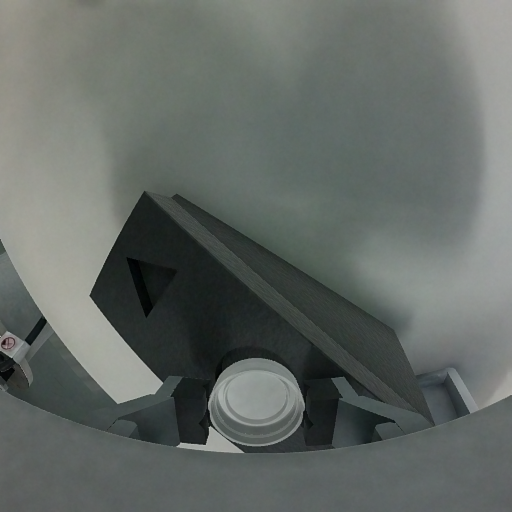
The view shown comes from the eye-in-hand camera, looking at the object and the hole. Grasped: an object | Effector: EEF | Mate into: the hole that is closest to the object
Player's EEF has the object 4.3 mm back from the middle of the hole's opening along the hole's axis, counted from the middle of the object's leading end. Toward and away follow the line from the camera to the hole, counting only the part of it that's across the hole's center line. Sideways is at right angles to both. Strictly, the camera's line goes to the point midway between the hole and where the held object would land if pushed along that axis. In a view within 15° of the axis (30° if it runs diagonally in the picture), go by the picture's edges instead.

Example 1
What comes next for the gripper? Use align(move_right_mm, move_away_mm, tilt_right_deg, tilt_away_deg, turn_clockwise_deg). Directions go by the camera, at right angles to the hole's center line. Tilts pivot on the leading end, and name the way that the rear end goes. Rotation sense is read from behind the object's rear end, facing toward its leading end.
align(-2.7, -1.0, -12, 9, 0)
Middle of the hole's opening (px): (254,384)
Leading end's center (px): (256,394)
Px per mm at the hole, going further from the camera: 2.1
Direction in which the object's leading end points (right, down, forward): [0.01, 0.00, 1.00]
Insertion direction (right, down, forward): [0.27, -0.05, 0.96]
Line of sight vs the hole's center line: 35°
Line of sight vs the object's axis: 30°
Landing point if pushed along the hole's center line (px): (259,389)
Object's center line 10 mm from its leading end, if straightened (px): (248,409)
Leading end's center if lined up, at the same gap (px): (251,389)
